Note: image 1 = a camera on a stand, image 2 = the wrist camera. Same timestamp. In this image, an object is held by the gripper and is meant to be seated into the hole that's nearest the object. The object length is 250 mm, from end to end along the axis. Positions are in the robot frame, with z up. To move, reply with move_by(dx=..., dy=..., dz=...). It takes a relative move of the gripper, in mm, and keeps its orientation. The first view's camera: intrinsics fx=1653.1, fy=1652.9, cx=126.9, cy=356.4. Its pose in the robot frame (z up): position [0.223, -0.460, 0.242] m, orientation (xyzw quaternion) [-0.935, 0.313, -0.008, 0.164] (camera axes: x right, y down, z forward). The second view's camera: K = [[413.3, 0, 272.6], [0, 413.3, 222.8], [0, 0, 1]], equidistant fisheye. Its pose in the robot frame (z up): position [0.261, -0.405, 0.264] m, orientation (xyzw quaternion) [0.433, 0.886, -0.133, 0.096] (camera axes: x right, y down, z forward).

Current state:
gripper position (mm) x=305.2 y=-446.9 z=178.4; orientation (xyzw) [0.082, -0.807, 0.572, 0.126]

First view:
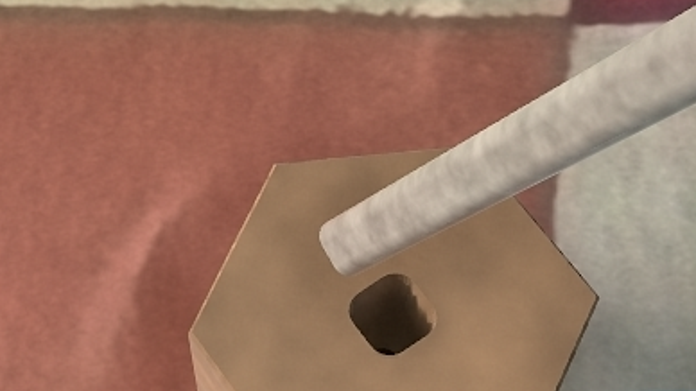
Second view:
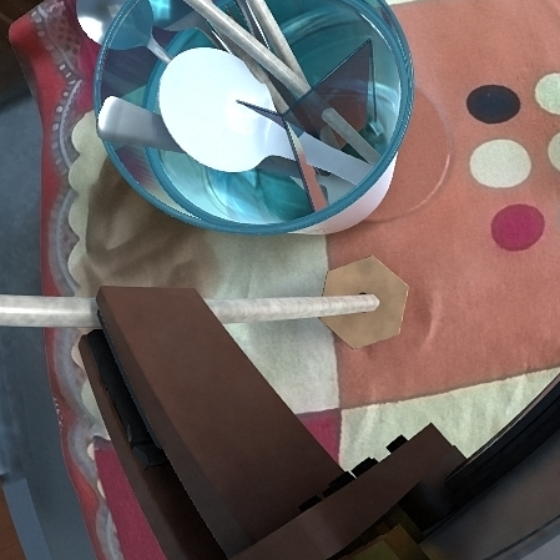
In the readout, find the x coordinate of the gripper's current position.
305.2

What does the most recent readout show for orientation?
[0.082, -0.807, 0.572, 0.126]

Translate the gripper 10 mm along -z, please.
move_by(dx=0.0, dy=0.0, dz=-10.0)
